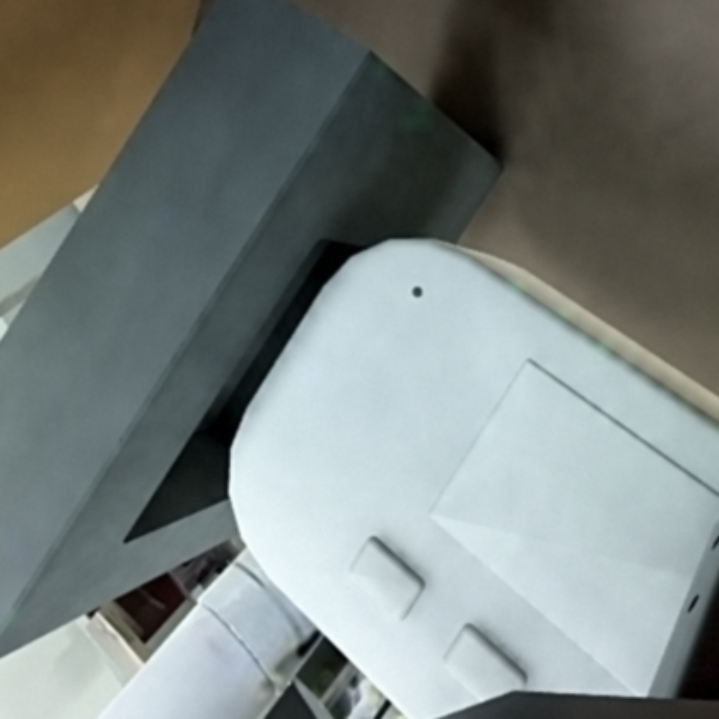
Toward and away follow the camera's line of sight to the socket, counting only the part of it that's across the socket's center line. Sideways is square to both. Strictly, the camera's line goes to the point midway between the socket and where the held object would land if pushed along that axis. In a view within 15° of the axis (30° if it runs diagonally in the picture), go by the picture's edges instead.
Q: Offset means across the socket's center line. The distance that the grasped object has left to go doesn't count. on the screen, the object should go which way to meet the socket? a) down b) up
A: a
